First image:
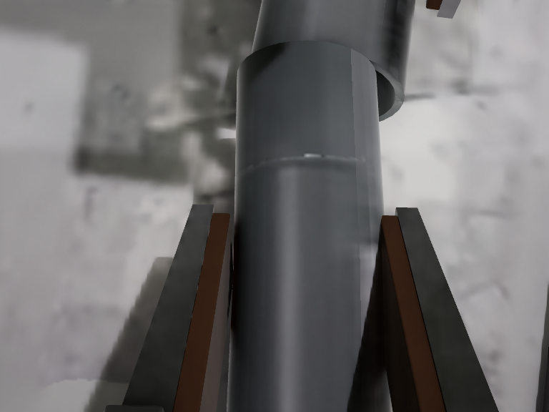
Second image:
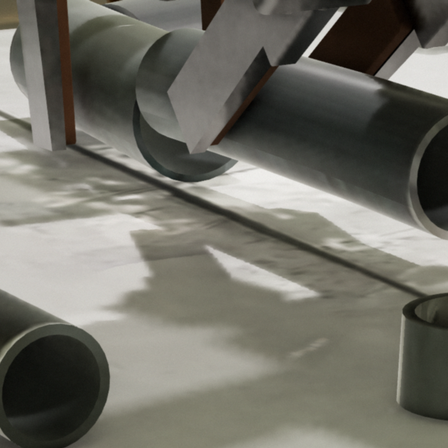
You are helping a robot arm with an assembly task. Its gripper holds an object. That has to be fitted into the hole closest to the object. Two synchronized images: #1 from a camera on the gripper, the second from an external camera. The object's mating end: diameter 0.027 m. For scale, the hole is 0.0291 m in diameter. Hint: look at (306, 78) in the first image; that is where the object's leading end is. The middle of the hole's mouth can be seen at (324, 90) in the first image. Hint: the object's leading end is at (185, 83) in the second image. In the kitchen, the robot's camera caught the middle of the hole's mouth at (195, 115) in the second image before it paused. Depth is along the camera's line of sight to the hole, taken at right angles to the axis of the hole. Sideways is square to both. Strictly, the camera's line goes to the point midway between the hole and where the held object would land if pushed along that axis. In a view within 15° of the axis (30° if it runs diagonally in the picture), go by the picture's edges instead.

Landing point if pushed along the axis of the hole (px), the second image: (181, 81)
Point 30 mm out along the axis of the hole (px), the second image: (242, 140)
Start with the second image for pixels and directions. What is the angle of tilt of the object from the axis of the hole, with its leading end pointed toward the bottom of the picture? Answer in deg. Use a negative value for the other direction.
+4
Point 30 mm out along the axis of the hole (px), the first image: (302, 227)
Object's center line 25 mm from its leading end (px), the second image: (237, 100)
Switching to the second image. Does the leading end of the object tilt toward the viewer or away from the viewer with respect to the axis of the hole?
Toward
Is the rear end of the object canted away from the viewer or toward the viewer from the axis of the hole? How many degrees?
7° away
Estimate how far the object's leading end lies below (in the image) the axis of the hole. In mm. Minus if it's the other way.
-6
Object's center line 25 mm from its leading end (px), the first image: (304, 201)
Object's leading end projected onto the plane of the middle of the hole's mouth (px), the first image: (308, 66)
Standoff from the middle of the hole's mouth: 3 mm
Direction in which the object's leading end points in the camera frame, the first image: [0.03, -0.95, 0.31]
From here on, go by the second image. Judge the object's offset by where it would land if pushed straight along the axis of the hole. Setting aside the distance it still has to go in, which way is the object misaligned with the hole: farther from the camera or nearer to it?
Nearer
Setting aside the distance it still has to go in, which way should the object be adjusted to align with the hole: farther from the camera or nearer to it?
Farther
